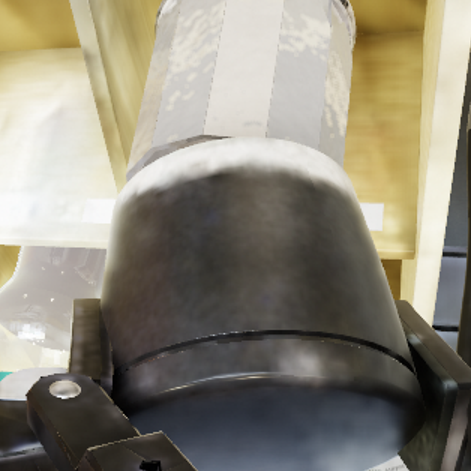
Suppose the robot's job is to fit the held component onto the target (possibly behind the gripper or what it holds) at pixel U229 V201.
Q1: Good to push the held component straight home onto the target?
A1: Not yet. Swing the held component's rear end 11° left and 3° away from the camera, pivoting on its leading end. Shift the held component 0.7 mm left and 13.9 mm away from the camera. Then push it straight on.
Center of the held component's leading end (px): (230, 213)
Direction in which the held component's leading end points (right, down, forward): [0.01, -0.87, 0.48]
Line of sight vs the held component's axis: 55°
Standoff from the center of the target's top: 11.9 mm
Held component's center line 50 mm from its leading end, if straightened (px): (196, 440)
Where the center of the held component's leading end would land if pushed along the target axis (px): (237, 167)
